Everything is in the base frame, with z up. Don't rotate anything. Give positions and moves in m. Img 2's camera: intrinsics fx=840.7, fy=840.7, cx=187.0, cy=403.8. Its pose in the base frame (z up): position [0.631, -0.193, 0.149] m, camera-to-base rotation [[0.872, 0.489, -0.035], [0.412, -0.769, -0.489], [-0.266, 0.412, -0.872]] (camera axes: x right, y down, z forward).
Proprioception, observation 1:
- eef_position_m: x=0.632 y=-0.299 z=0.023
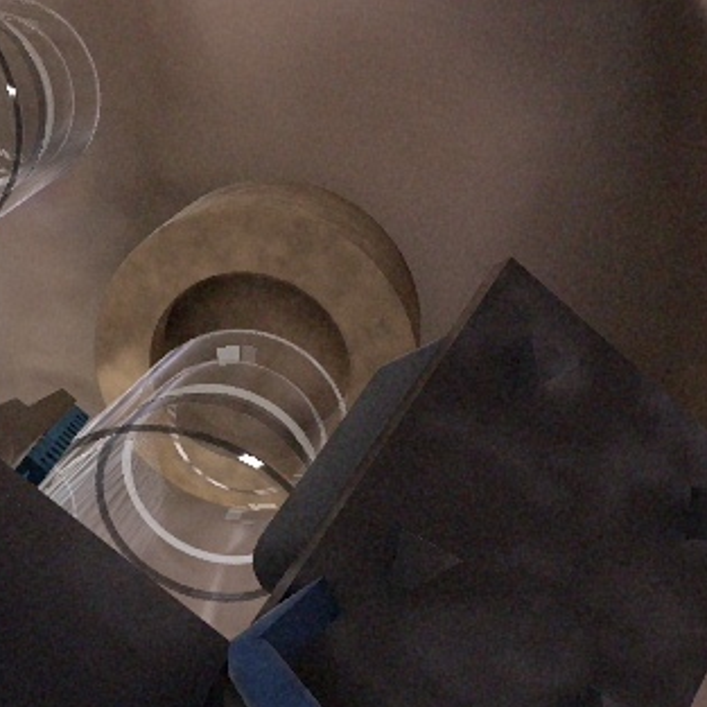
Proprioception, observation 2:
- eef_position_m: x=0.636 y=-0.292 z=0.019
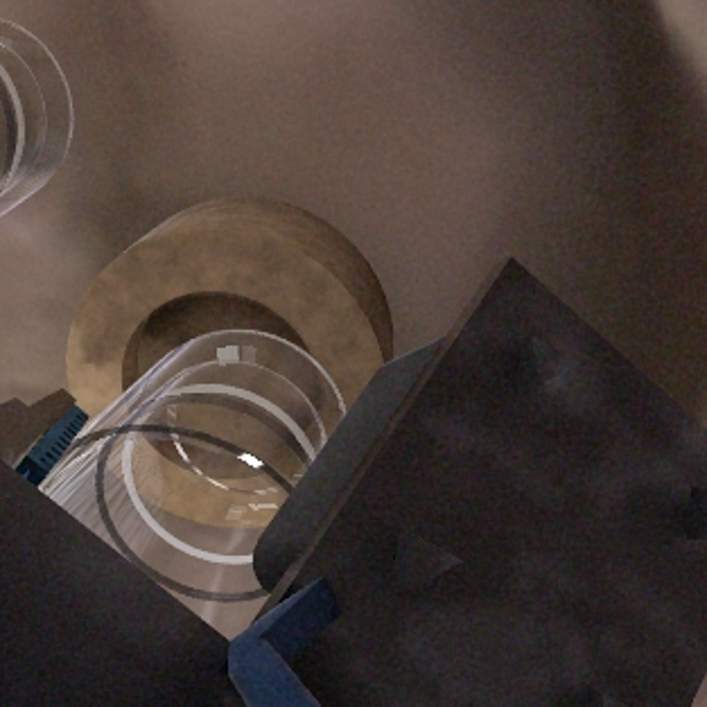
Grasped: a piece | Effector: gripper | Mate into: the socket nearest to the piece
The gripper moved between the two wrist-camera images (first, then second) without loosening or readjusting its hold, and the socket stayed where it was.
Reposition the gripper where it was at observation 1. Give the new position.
x=0.632 y=-0.299 z=0.023
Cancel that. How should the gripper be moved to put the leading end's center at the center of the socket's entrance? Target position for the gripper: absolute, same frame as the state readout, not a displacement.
x=0.627 y=-0.297 z=0.003
